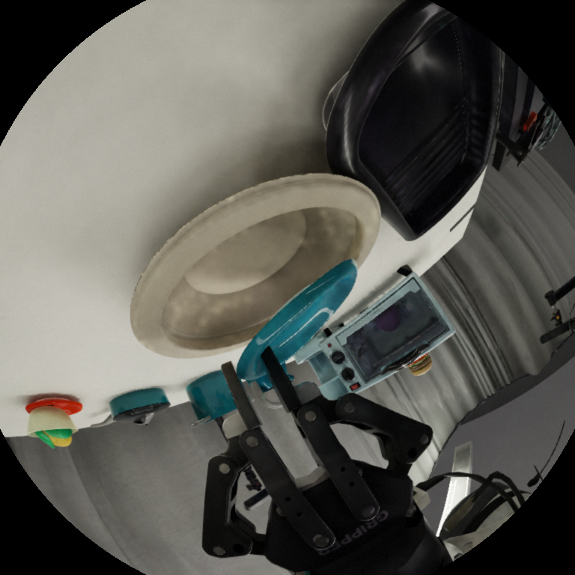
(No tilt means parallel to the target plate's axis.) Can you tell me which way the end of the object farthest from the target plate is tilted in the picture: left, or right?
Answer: Right
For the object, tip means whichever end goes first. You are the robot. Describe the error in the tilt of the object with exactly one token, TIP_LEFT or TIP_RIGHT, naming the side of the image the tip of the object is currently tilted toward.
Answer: TIP_LEFT
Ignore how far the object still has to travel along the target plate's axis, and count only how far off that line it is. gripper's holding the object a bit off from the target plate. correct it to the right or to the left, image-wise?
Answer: to the left
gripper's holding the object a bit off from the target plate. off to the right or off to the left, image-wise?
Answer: to the right
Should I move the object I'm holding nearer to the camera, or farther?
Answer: I should move it nearer.
